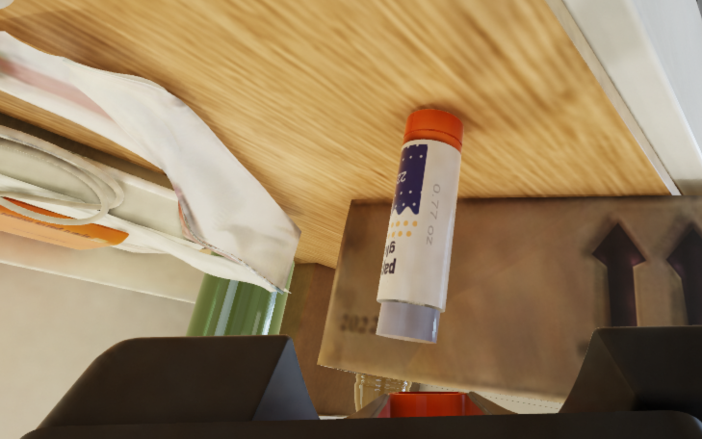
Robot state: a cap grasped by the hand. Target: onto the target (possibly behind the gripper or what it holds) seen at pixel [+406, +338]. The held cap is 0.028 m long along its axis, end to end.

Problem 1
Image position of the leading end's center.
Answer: [428, 392]
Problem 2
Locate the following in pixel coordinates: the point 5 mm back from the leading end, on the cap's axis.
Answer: [428, 409]
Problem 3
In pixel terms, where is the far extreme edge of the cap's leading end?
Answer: [427, 391]
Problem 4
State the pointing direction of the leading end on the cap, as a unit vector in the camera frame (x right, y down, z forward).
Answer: [0.00, -0.92, 0.38]
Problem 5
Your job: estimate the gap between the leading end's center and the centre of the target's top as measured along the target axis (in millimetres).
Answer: 16.2
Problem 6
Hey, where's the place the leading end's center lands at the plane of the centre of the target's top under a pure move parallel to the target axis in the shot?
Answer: [434, 342]
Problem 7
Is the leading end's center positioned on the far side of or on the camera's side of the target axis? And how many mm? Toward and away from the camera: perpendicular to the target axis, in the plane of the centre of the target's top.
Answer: Can't tell exactly from this view: probably between 8.0 mm to the camera's side and 14.0 mm to the far side. A closer look or another angle would help.
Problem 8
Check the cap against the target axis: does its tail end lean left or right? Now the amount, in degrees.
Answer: 8° right
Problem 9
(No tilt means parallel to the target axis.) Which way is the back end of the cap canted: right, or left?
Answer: It's canted right.
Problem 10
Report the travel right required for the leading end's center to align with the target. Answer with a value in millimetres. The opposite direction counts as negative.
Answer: -10.3
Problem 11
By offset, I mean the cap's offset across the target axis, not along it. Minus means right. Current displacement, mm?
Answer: -10.3 mm
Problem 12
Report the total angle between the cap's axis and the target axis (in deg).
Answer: 8
